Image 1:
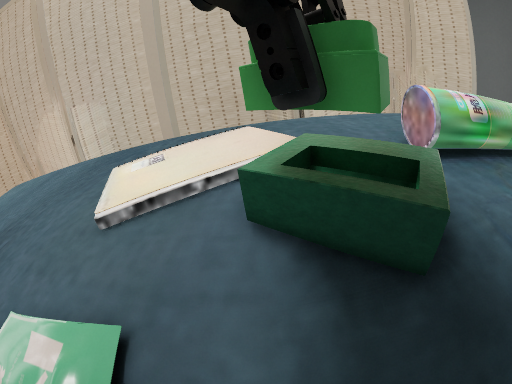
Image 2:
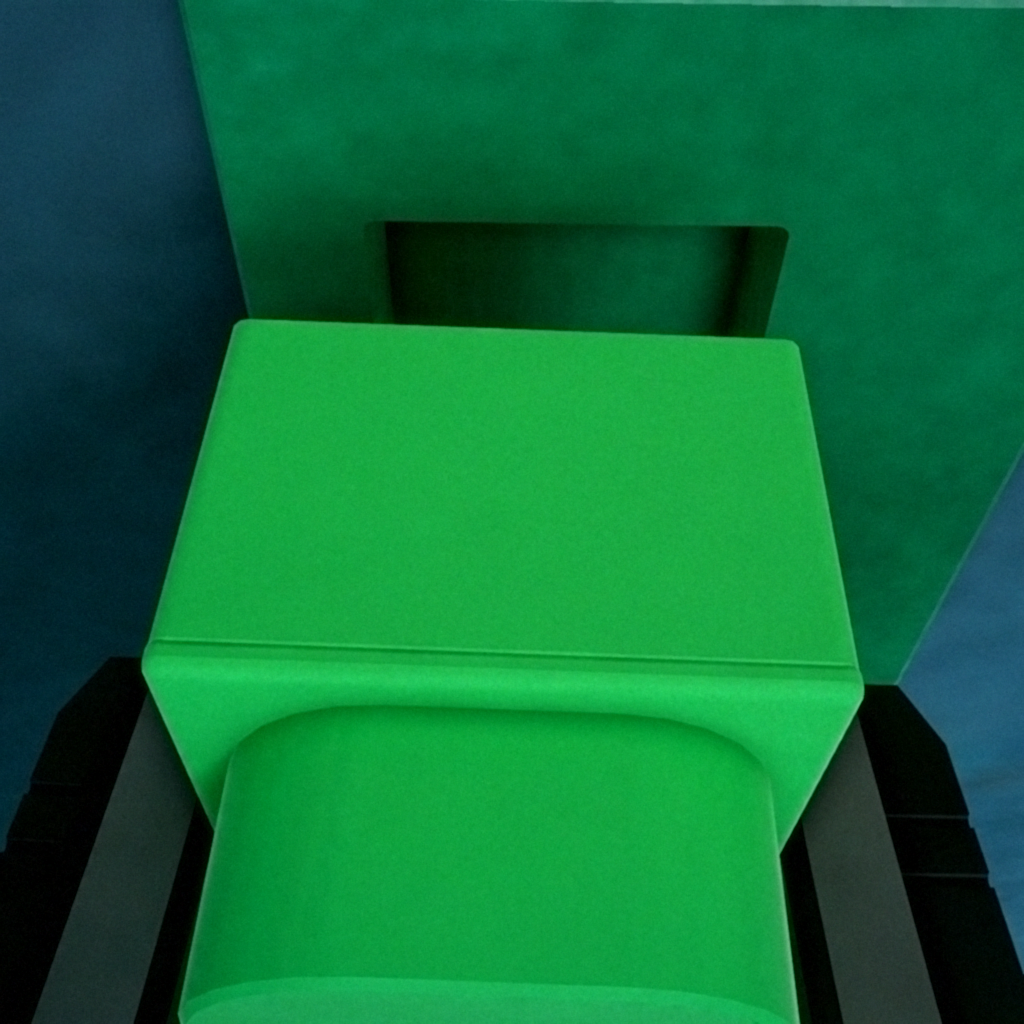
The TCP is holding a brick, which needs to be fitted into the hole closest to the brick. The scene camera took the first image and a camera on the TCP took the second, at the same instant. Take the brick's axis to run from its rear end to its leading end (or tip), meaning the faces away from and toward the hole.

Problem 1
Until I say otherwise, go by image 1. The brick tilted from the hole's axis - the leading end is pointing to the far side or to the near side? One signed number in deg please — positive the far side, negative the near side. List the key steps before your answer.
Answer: If it were straight, the brick would be seen about 84° from end-on
It's seen about 82° from end-on
Its rear end leans 84 - 82 = 2° to the near side, so its leading end points to the far side
=> 2

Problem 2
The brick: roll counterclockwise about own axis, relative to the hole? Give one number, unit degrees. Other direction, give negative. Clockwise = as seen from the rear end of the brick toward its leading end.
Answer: -1

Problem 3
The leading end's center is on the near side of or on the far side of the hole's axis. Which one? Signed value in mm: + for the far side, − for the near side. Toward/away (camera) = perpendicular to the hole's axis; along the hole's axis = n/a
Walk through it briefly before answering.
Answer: Image 1: leading end at (318, 104), hole at (354, 161)
Image 2: leading end at (505, 635), hole at (559, 487)
Let g be the gap along the axis, d the offset away from image 1's camera, and s the offset to the right in image 1
s ≈ -16.9 mm
In image 1 it looks 26.5 mm out along the axis: 0.94 g + 0.35 d + 0.03 s = 26.5
In image 2 it looks -4.4 mm across the axis (right is positive): 0.96 d + 0.28 s = -4.4
Solving: g = 28.6 mm, d = 0.3 mm
=> 0.3

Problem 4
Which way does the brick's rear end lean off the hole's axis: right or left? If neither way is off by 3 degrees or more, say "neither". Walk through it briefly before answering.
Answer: Leading end at (318, 104)
10 mm back along its center line: (316, 83)
If it were straight, that would be at (316, 83)
The difference has a component of 0.0 px left
At about 2.14 px/mm, that's 0.0 / 2.14 = 0.0 mm
Its rear end leans asin(0.0 / 10) = 0° that way
=> neither

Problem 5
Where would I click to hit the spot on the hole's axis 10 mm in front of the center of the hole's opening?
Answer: (354, 142)

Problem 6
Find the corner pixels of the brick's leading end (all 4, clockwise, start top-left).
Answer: (245, 110), (280, 100), (390, 103), (380, 113)

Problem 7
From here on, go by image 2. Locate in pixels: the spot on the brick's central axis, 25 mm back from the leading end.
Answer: (492, 965)

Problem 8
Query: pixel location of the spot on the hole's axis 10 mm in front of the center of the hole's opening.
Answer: (561, 564)

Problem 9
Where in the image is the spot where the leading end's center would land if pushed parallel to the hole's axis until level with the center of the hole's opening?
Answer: (509, 376)

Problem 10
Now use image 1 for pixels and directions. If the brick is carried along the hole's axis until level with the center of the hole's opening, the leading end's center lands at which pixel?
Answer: (321, 160)

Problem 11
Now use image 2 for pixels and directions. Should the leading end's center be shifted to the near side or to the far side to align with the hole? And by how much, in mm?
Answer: far side, 16.2 mm

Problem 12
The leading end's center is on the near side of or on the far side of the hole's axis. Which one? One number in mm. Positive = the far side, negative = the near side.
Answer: -16.2
